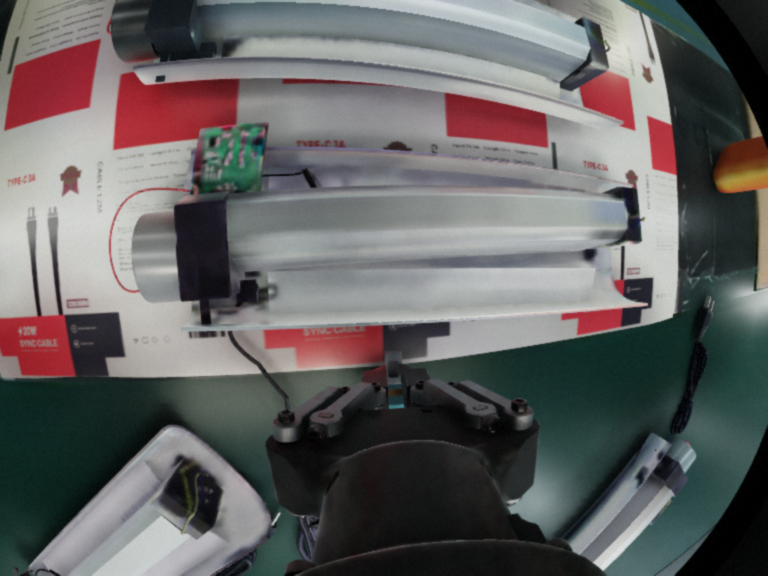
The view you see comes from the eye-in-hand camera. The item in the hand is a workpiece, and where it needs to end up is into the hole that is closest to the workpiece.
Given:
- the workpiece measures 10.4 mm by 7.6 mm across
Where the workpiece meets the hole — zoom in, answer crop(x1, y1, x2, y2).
crop(340, 340, 440, 440)
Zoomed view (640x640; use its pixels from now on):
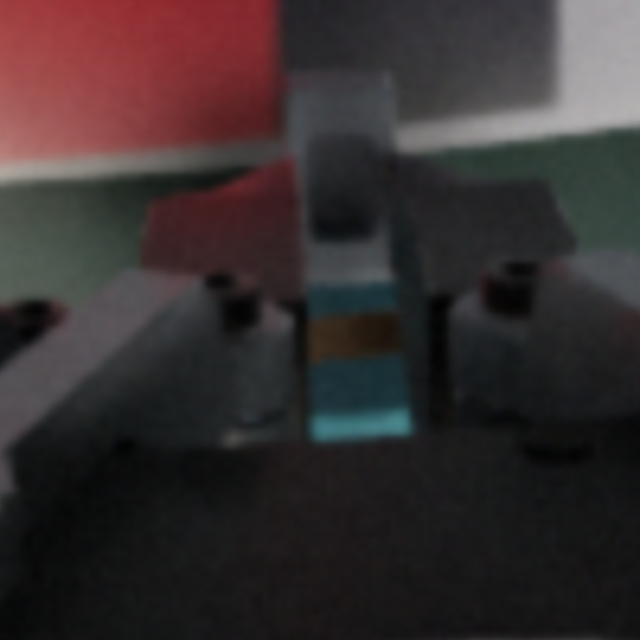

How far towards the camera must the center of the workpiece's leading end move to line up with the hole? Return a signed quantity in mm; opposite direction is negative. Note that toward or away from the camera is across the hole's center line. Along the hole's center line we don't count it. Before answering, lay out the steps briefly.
Leading end at [342, 273], hole at [344, 336]
Gap along the axis ≈ 7.7 mm
Pushed straight in, it lands at [344, 344]
Its miss has a component of 7.8 px closer to the camera
Scale that way ≈ 4.12 px/mm
Offset = 7.8 / 4.12 = 1.9 mm
Answer: -1.9

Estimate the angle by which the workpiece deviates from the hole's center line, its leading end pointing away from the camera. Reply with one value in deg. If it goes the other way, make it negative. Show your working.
If it were straight, the workpiece would be seen about 67° from end-on
It's seen about 72° from end-on
Its rear end leans 72 - 67 = 5° farther from the camera, so its leading end points closer to the camera
Answer: -5

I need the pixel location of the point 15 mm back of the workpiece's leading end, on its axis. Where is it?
[338, 125]

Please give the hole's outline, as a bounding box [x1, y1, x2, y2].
[277, 312, 413, 361]

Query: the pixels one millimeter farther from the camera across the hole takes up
4.1

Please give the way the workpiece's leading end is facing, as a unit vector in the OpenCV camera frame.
[0.03, 1.00, 0.07]

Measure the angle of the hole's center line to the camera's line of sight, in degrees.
66°

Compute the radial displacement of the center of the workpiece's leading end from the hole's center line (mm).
1.9 mm
